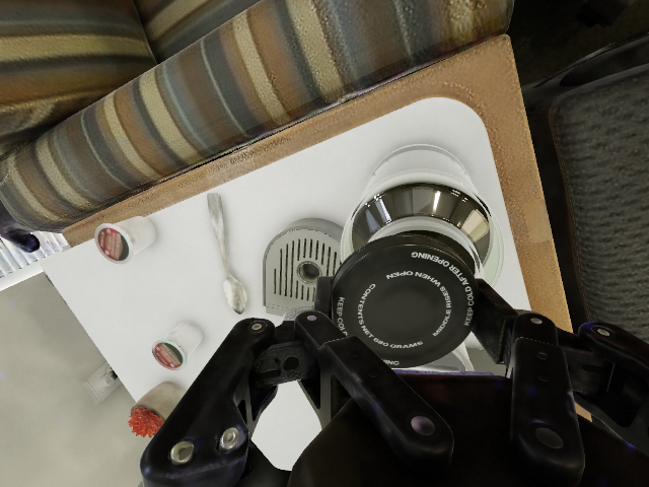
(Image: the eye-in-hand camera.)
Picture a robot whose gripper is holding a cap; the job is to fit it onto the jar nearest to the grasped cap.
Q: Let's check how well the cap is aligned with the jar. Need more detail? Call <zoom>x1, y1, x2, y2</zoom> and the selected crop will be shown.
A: <zoom>250, 160, 530, 440</zoom>
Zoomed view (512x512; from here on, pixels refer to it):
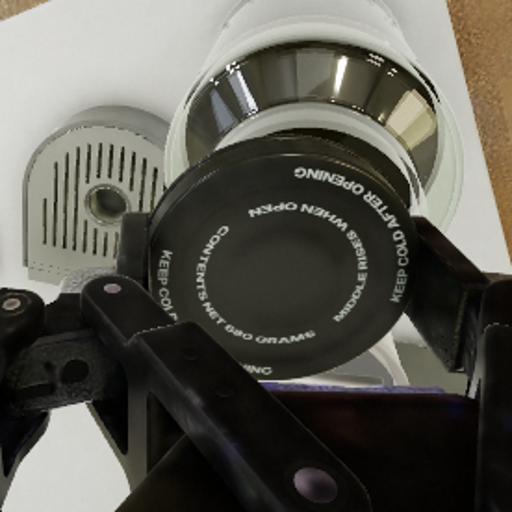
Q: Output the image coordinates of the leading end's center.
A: [274, 255]
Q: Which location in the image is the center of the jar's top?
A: [306, 225]
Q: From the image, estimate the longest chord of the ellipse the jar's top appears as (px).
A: 234 px
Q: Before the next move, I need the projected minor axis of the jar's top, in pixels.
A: 197 px
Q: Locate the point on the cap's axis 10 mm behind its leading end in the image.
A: [281, 279]
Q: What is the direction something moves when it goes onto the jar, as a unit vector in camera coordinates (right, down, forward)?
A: [0.24, -0.38, 0.89]
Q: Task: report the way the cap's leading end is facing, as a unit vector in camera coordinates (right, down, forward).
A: [0.02, -0.41, 0.91]
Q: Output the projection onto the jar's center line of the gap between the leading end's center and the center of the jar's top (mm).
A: 12.2 mm
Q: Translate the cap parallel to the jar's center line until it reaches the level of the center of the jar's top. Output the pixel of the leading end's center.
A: [275, 232]
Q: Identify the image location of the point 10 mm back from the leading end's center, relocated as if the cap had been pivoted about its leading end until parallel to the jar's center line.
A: [272, 277]
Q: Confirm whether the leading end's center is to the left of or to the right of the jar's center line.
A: Left
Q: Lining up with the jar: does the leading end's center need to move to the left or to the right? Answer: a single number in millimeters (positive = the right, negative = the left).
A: 8.0
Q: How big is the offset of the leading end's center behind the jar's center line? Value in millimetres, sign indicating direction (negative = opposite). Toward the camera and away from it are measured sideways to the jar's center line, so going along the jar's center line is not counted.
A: 2.6
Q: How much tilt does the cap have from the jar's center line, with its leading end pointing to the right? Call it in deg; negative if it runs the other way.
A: -13
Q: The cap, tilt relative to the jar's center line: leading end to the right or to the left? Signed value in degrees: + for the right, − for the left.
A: -13
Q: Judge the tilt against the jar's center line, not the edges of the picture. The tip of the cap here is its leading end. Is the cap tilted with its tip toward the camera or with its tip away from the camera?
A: It's tilted 2° with its tip toward the camera.
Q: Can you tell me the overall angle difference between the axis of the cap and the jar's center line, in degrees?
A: 13 deg
